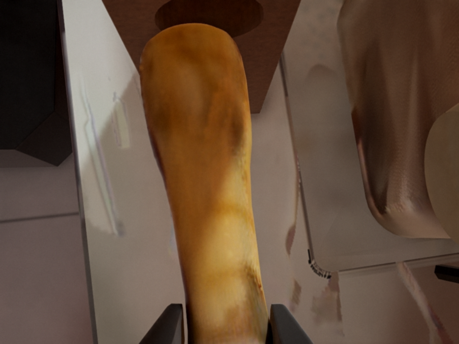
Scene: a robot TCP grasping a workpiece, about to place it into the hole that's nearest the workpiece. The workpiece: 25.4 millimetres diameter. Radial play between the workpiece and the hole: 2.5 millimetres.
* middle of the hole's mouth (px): (209, 19)
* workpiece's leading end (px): (186, 33)
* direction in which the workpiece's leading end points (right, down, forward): [-0.15, -0.98, 0.14]

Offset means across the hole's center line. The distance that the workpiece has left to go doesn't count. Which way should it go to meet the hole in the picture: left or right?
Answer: Right

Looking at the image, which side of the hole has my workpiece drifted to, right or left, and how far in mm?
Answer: Left, 6.3 mm
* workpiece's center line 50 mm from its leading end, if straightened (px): (199, 238)

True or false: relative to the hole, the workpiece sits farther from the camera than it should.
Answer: False

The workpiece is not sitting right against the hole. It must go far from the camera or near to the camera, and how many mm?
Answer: Far from the camera, by 13.4 mm.
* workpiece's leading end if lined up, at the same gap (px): (212, 52)
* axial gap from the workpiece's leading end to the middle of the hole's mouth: 9.8 mm

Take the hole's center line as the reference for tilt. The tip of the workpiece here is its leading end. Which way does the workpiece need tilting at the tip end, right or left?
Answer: Right

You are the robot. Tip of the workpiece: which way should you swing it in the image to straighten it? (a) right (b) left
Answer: a
